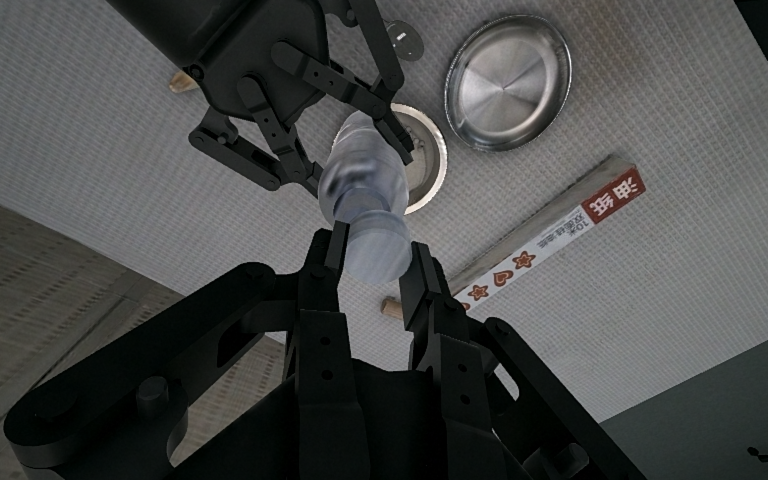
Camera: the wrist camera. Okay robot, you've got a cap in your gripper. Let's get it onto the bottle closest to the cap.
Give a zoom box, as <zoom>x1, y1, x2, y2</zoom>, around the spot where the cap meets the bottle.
<zoom>310, 140, 450, 280</zoom>
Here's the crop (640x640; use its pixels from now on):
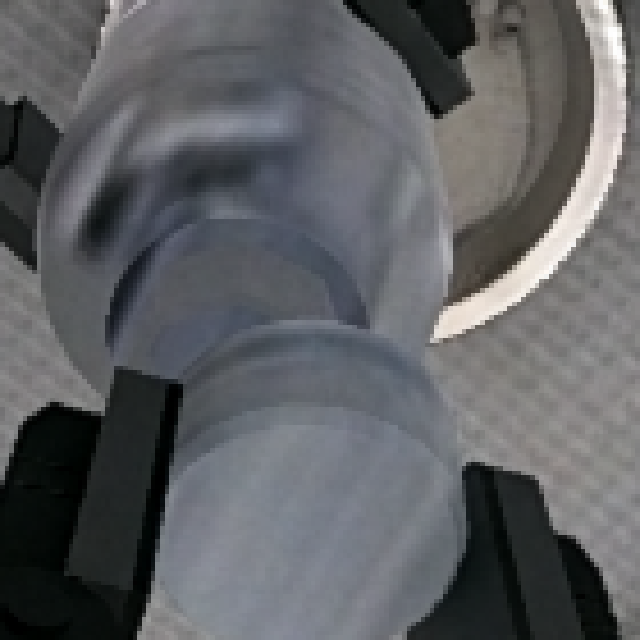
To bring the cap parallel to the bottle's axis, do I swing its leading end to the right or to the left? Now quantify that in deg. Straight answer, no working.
0 degrees
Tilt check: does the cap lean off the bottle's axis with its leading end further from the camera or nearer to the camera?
nearer
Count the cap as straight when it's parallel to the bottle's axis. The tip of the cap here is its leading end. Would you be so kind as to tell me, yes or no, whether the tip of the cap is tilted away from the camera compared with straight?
No
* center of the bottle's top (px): [232, 395]
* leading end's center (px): [307, 447]
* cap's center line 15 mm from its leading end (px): [305, 538]
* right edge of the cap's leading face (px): [455, 455]
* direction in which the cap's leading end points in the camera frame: [0.00, -0.59, 0.81]
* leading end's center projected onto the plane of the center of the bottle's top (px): [307, 394]
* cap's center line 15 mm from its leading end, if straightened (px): [306, 529]
